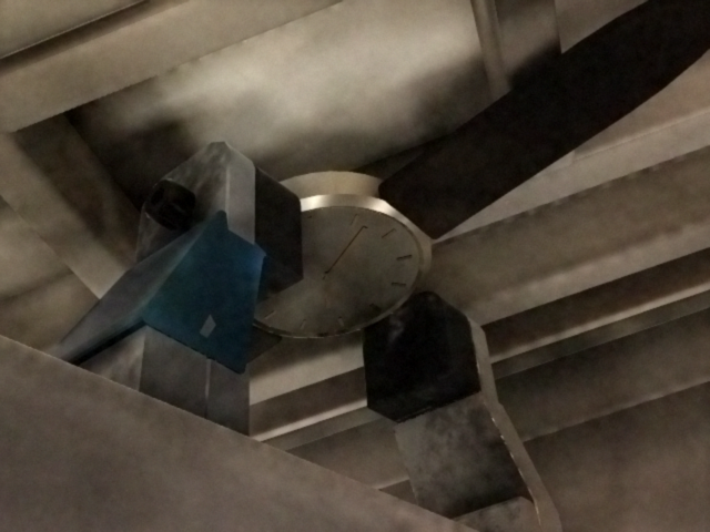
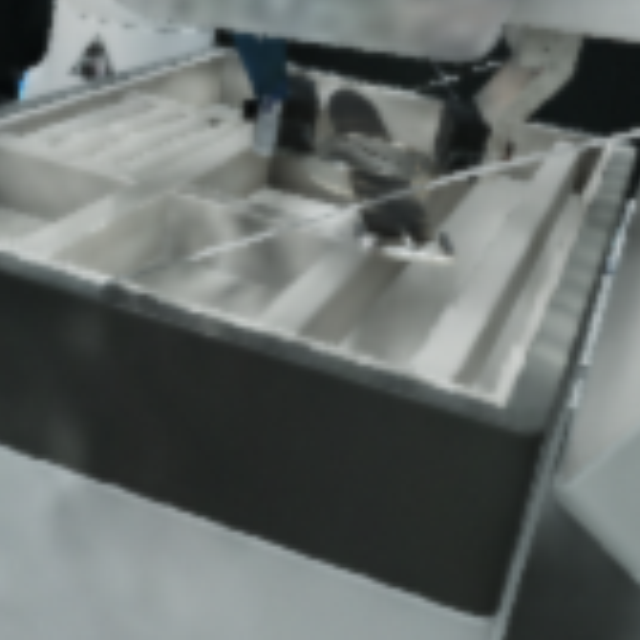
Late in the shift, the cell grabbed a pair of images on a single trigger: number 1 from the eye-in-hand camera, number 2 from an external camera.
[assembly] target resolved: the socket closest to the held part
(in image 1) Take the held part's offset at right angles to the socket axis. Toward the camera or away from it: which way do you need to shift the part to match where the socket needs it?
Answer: Toward
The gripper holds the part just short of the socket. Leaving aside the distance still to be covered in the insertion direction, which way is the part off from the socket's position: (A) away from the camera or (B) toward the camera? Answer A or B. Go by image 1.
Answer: A
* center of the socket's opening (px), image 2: [309, 175]
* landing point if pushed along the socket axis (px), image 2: [365, 192]
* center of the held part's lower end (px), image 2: [367, 182]
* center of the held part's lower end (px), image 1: [320, 241]
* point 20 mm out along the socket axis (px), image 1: [318, 251]
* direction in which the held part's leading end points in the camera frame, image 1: [-0.17, -0.74, 0.65]
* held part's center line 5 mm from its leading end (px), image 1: [324, 263]
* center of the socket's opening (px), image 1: [297, 158]
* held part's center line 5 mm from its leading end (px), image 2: [371, 164]
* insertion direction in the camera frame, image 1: [-0.19, -0.73, 0.65]
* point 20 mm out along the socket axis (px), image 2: [323, 103]
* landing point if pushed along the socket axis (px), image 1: [318, 229]
